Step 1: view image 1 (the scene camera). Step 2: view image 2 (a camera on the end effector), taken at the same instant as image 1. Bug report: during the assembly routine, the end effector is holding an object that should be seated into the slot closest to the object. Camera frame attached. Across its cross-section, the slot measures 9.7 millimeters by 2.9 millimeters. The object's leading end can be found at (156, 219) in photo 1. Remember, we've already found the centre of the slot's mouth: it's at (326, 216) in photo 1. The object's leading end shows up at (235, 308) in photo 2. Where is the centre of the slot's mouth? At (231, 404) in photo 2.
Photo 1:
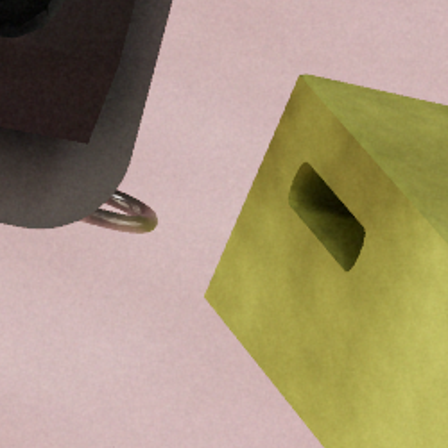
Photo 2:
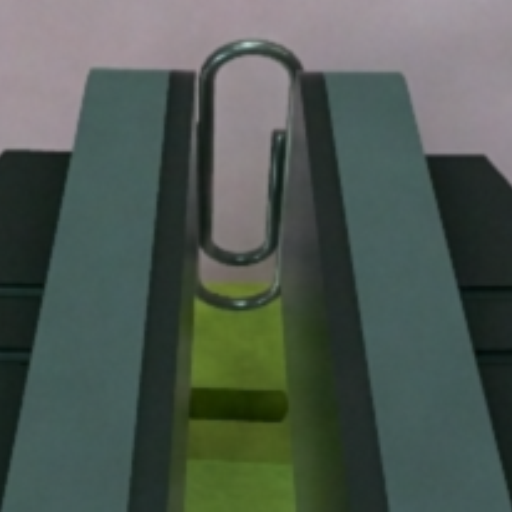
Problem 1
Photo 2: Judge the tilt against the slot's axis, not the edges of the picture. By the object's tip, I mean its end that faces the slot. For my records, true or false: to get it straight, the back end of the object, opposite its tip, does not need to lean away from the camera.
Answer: False
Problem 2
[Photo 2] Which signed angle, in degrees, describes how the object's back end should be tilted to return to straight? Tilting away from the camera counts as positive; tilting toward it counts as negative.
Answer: +5°
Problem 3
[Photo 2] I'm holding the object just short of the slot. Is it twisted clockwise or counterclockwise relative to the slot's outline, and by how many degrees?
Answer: Counterclockwise, 9 degrees.
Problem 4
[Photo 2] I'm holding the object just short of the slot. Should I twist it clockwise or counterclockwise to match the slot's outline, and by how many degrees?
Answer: Clockwise, 9 degrees.
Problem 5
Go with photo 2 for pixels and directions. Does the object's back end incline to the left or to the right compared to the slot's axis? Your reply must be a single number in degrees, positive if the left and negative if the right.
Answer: -12
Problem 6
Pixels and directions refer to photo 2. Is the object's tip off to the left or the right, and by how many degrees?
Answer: The left, 12°
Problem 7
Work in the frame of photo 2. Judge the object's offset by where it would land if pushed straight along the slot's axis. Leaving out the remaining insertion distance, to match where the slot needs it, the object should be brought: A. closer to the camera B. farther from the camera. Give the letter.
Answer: A
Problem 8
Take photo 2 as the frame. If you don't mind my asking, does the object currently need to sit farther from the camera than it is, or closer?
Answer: closer
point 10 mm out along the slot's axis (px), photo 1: (177, 184)
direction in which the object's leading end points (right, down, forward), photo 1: [0.91, 0.27, 0.30]
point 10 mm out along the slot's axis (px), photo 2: (206, 336)
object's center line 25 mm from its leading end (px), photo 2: (245, 80)
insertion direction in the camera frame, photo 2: [0.20, 0.76, 0.62]
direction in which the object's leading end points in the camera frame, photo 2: [-0.03, 0.77, 0.64]
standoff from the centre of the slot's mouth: 9.3 mm
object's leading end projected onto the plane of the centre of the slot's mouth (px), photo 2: (257, 371)
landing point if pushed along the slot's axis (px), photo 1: (294, 248)
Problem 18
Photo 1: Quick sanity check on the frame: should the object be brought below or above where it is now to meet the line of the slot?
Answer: Above
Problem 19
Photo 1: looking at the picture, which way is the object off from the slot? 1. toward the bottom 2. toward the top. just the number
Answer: 1
